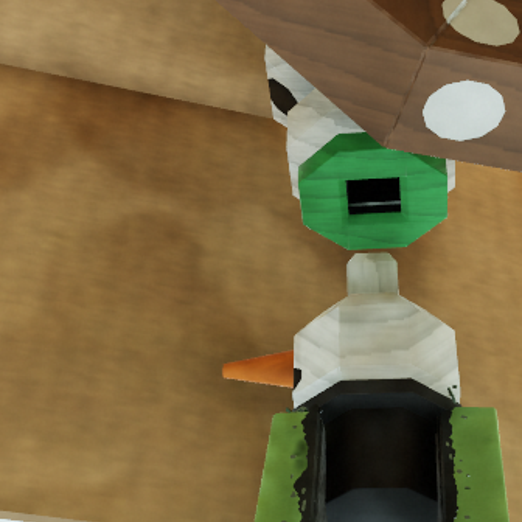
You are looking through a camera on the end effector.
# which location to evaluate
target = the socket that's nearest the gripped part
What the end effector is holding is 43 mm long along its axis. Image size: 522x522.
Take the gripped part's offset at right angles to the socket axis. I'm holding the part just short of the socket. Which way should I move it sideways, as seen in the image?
Right.
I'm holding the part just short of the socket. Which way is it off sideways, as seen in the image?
Left.
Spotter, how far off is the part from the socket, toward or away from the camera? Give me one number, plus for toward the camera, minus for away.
-3.8 mm
